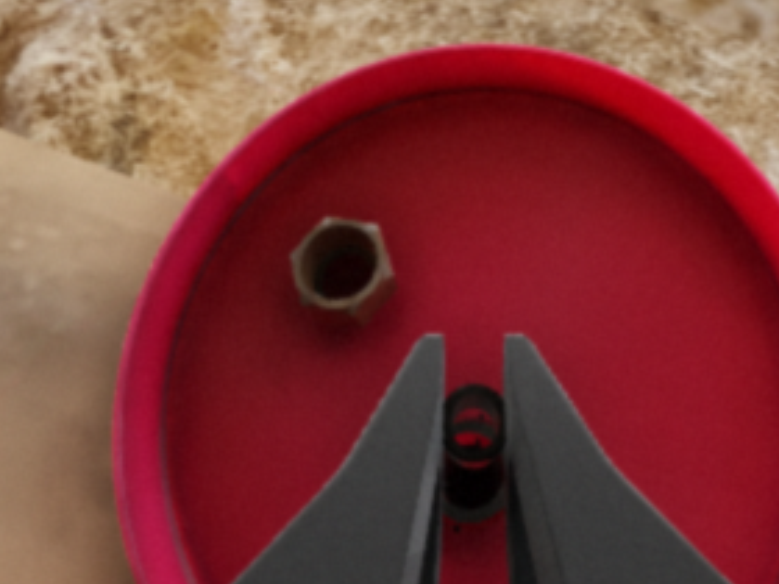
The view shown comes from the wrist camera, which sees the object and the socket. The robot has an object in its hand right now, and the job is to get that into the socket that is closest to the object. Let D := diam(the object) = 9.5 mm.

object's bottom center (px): (473, 432)
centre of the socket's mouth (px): (469, 470)
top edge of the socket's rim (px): (469, 432)
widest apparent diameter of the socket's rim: 77 px
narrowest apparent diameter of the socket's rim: 68 px
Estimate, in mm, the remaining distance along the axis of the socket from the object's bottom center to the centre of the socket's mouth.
Can't tell exactly from nearly end-on: roughly 0 to 10 mm. A side view would help.
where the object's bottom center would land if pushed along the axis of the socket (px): (474, 434)
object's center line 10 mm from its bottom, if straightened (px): (472, 424)
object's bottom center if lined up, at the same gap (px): (469, 469)
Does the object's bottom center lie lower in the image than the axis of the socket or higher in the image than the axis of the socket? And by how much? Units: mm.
5 mm higher
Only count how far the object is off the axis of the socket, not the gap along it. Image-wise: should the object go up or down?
Down
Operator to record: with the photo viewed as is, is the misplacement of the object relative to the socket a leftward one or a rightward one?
Rightward
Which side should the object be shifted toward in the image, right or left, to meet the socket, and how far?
Left, 1 mm
